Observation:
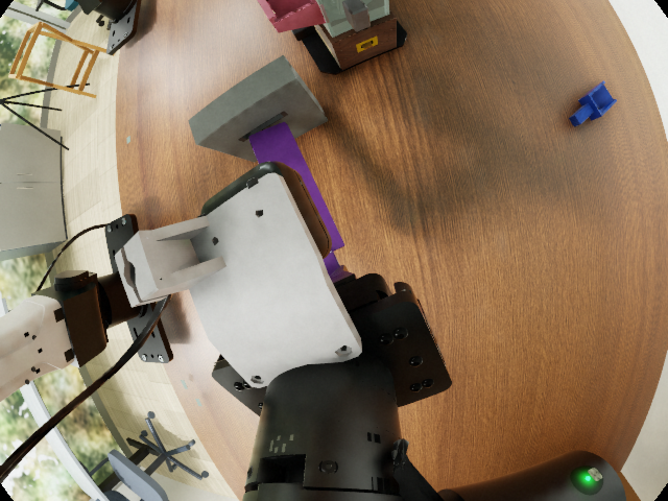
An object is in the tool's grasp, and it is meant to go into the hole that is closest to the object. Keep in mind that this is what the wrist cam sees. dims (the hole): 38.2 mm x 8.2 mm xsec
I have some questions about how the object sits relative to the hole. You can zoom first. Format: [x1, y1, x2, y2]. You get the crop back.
[220, 80, 330, 190]
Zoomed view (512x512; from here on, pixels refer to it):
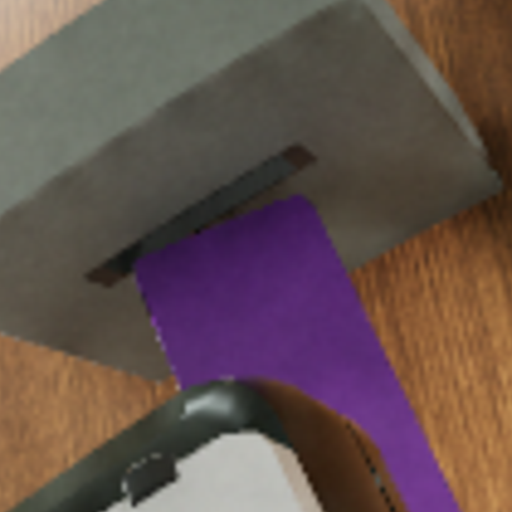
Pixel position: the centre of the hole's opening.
[198, 217]
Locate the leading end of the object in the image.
[217, 227]
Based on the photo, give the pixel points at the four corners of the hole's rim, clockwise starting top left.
[101, 266], [280, 155], [297, 169], [123, 276]
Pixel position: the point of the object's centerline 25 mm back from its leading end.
[266, 337]
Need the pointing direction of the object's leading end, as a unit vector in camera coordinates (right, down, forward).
[-0.42, -0.90, 0.08]
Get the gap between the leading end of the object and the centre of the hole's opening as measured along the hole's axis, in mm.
3 mm
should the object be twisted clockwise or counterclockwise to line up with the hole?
counterclockwise
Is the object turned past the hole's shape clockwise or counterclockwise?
clockwise
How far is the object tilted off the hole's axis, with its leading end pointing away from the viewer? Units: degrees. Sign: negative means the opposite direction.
+7
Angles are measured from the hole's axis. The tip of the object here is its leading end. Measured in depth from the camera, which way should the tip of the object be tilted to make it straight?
Toward the camera
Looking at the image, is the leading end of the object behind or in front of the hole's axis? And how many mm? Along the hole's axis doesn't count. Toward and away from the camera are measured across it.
0 mm
